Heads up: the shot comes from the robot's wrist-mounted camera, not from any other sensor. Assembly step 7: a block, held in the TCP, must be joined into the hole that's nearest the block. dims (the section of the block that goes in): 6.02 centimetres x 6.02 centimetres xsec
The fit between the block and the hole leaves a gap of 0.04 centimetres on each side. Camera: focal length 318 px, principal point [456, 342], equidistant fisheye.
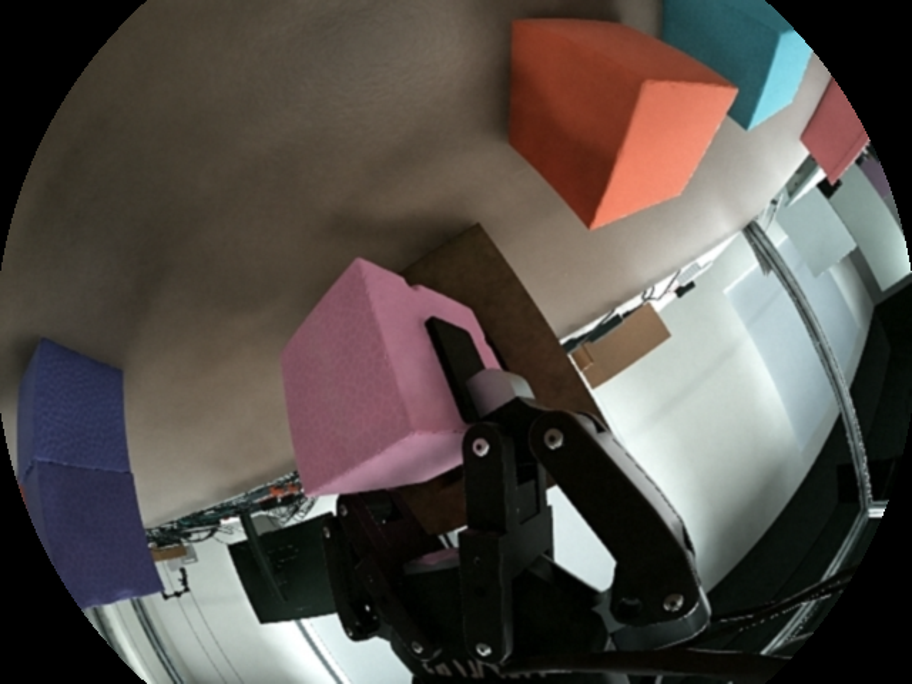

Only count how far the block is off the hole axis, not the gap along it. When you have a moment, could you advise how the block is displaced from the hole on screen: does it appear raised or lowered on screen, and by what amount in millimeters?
Raised, 7 mm

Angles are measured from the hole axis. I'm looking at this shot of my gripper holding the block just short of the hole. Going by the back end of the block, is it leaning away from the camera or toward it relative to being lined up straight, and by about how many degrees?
Away from the camera, 19°

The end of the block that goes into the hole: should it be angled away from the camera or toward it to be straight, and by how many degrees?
Away from the camera, 19°

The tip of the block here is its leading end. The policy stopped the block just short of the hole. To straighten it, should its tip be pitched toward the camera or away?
Its tip should be pitched away from the camera.

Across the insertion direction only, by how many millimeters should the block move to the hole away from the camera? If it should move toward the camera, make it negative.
-3 mm

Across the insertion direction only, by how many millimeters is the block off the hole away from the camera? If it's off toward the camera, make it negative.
+3 mm

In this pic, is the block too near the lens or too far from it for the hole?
Too far
